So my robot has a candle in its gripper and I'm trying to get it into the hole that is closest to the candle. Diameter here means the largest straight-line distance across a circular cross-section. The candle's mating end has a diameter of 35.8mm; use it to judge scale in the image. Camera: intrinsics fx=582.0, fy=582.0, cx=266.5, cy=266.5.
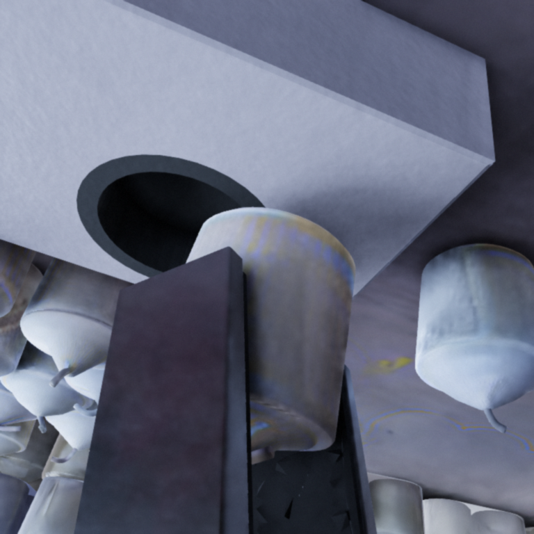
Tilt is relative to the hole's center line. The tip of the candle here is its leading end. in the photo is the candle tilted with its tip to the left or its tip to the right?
right
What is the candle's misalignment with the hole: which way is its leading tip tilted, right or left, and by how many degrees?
Right, 4.2 degrees
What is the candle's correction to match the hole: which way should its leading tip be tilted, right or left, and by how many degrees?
Left, 4.2 degrees
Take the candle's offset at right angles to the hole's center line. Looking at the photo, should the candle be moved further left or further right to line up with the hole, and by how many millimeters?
Further left, 23.1 mm
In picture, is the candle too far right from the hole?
Yes
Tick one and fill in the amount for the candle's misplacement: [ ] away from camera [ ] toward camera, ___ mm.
Toward camera, 15.5 mm
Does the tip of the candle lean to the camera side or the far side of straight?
It leans to the camera side, by 8.3°.
